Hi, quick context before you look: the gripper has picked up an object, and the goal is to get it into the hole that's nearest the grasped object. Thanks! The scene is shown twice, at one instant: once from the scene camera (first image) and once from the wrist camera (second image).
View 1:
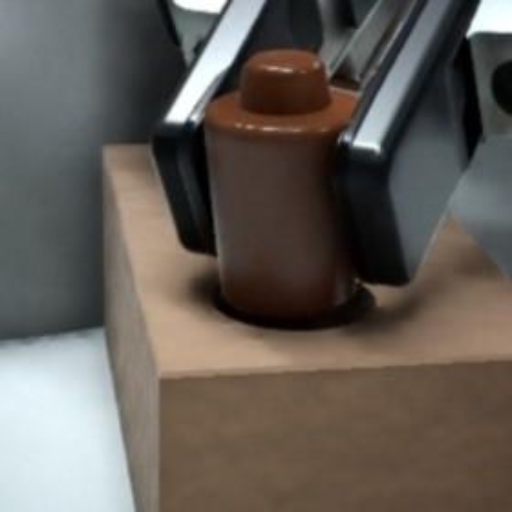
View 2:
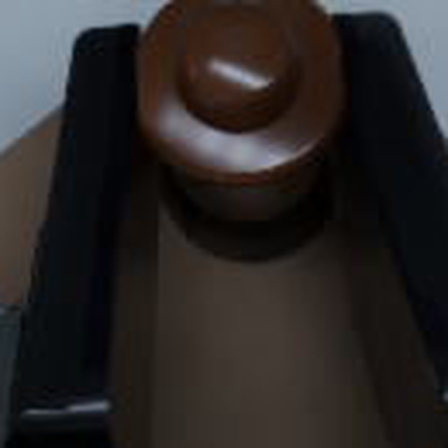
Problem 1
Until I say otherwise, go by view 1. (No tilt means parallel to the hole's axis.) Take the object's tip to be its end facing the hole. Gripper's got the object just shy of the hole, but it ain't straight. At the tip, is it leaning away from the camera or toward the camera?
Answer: Away
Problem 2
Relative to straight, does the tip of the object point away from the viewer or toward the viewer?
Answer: away
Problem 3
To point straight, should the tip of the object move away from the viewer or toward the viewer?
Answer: toward
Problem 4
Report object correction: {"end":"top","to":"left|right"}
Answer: {"end":"top","to":"right"}
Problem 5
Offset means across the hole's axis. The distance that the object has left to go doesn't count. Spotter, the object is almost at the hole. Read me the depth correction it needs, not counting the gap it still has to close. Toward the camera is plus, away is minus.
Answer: -2 mm
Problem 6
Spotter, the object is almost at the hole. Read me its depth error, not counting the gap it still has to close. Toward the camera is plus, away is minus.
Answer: +2 mm
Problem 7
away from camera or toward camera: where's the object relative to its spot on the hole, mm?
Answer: toward camera, 2 mm
